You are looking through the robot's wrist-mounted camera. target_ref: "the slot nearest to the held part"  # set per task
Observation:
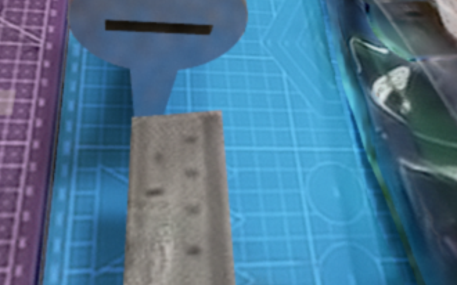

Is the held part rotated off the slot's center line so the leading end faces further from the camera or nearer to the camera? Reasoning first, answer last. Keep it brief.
Leading end at [176, 114]
30 mm back along its center line: [178, 217]
If it were straight, that would be at [180, 220]
The difference has a component of 2.0 px nearer to the camera
At about 0.75 px/mm, that's 2.0 / 0.75 = 2.7 mm
Its back end leans asin(2.7 / 30) = 5° that way, so its leading end points further from the camera
Final answer: Further

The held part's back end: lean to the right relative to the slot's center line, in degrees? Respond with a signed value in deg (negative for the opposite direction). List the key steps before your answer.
Leading end at [176, 114]
30 mm back along its center line: [178, 217]
If it were straight, that would be at [180, 220]
The difference has a component of 2.5 px to the left
At about 3.92 px/mm, that's 2.5 / 3.92 = 0.6 mm
Its back end leans asin(0.6 / 30) = 1° that way, so its leading end points to the right
Final answer: -1

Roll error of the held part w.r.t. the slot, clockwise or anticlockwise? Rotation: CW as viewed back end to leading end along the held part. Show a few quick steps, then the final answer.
Across its leading end, its midline runs from [132, 118] to [221, 110]
Matched to the slot, that would run from [131, 112] to [220, 116]
So it's rolled about 14° anticlockwise
Final answer: Anticlockwise

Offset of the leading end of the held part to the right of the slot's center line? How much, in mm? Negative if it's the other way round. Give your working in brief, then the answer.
Leading end at [176, 114], slot at [159, 27]
Gap along the axis ≈ 20.2 mm
Pushed straight in, it lands at [174, 55]
Its miss has a component of 14.1 px to the right
Scale that way ≈ 3.39 px/mm
Offset = 14.1 / 3.39 = 4.2 mm
Final answer: +4.2

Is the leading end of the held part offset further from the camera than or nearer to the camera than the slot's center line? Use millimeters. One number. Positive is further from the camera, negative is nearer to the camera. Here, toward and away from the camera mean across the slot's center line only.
+14.7

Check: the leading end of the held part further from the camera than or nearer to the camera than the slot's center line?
Further

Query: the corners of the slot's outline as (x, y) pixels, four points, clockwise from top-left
[104, 19], [213, 25], [210, 35], [105, 30]

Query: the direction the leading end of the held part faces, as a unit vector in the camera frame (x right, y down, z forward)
[-0.04, -0.85, 0.53]

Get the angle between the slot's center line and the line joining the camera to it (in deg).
54

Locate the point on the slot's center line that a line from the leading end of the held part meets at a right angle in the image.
[160, 91]
